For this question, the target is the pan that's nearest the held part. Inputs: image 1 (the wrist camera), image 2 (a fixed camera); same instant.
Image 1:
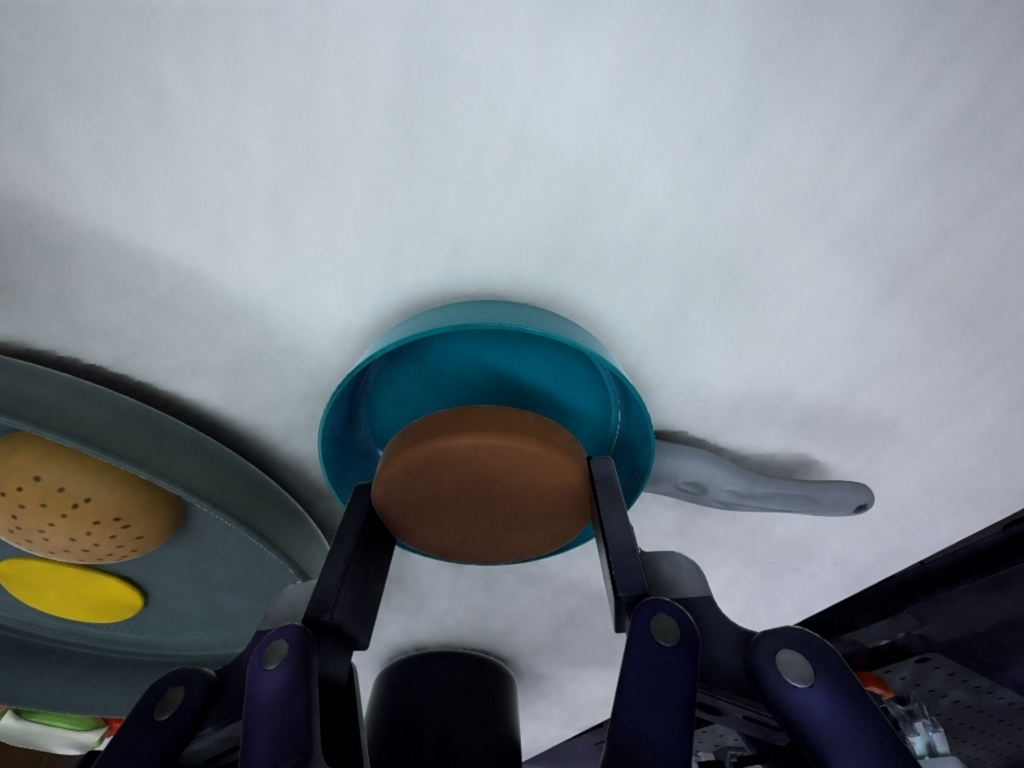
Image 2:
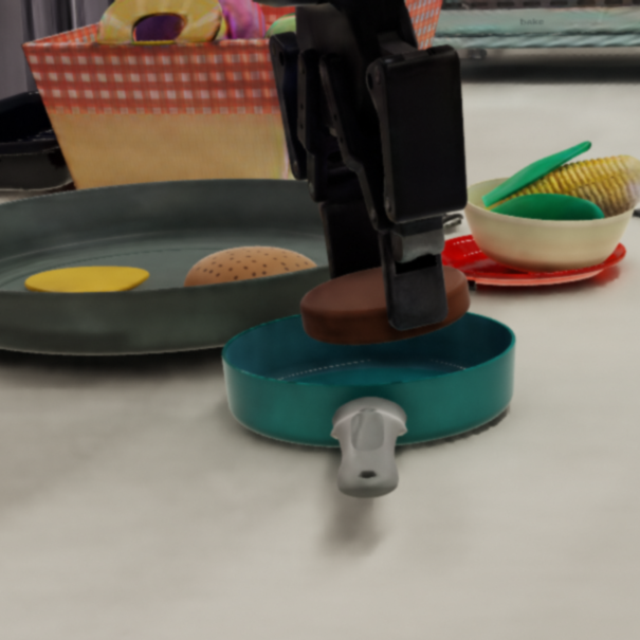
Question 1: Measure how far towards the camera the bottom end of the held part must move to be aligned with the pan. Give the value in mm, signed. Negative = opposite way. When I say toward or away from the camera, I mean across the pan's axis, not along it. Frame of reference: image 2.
1.8

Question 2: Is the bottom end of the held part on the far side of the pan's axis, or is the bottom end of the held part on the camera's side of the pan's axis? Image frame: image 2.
far side

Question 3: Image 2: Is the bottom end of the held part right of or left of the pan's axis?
right

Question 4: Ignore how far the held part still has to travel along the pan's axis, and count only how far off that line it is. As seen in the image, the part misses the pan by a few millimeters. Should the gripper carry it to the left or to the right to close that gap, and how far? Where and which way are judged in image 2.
To the left, 7.9 mm

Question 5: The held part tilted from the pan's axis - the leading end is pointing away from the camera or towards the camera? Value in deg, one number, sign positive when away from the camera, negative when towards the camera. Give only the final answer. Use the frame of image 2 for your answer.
1

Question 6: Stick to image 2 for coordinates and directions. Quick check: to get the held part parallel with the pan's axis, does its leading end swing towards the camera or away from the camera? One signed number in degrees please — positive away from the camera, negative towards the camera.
-1

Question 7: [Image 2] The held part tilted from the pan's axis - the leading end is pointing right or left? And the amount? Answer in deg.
right, 6°

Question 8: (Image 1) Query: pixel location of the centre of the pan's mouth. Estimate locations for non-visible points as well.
x=489, y=474

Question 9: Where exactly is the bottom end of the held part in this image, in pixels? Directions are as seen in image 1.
x=486, y=476

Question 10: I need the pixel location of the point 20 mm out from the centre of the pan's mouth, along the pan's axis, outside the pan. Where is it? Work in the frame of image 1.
x=487, y=524

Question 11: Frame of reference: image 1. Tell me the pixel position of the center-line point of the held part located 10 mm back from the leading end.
x=485, y=505

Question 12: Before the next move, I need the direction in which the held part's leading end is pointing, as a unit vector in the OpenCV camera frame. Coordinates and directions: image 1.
[-0.03, -0.64, 0.77]

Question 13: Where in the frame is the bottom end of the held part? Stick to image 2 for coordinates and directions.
x=387, y=319

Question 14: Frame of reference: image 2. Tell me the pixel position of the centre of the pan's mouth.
x=367, y=343

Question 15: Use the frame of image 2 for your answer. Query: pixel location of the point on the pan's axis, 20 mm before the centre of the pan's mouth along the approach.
x=365, y=293

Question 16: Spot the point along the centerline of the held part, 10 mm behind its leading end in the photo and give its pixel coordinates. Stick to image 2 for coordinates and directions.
x=383, y=295

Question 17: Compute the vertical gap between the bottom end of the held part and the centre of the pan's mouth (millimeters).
8.5 mm

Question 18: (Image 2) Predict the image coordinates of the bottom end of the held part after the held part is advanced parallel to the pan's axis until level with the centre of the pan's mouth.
x=388, y=341

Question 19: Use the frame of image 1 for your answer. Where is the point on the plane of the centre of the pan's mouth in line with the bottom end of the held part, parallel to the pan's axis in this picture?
x=487, y=457

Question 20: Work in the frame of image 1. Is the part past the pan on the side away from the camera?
No
